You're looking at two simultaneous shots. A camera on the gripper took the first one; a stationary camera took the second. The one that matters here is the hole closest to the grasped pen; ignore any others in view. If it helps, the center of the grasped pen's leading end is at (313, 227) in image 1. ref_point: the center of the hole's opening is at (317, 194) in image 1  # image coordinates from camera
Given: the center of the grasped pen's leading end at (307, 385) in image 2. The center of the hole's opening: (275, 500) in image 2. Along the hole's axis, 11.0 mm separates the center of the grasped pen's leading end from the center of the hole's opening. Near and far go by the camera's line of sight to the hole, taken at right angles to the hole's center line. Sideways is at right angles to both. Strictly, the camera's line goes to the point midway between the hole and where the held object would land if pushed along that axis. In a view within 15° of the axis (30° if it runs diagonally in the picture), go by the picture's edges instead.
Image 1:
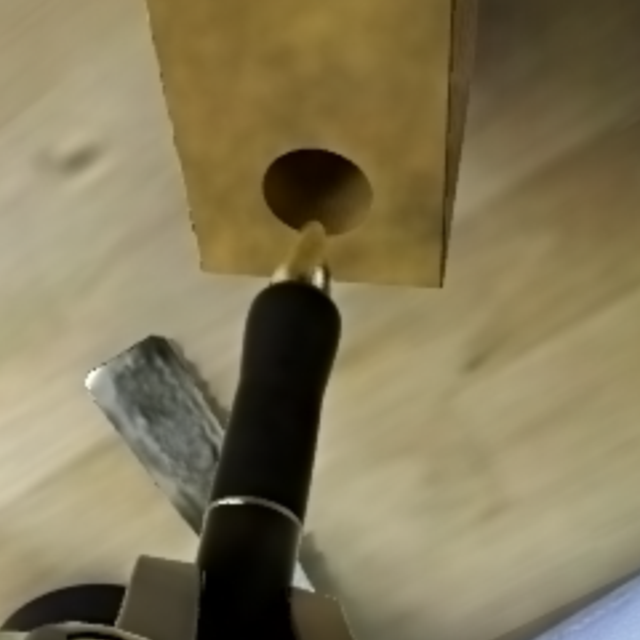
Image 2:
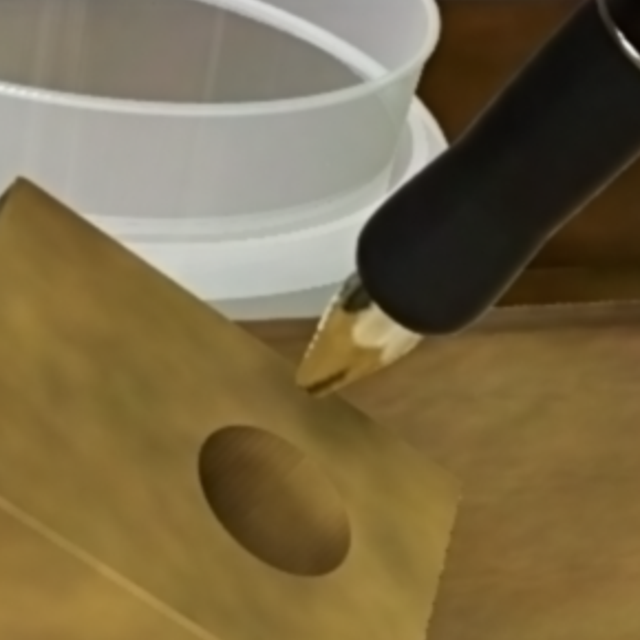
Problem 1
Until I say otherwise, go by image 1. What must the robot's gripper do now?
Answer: Shift the grasped pen 4.9 mm away from the viewer. Then push it straight in.
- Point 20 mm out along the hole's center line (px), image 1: (294, 303)
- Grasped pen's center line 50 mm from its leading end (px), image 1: (248, 551)
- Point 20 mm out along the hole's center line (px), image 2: (412, 364)
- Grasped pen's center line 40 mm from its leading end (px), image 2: (604, 85)
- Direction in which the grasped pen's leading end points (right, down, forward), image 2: [-0.64, 0.54, 0.55]
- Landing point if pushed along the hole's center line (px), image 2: (235, 459)
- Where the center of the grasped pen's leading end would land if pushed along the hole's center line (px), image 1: (325, 168)
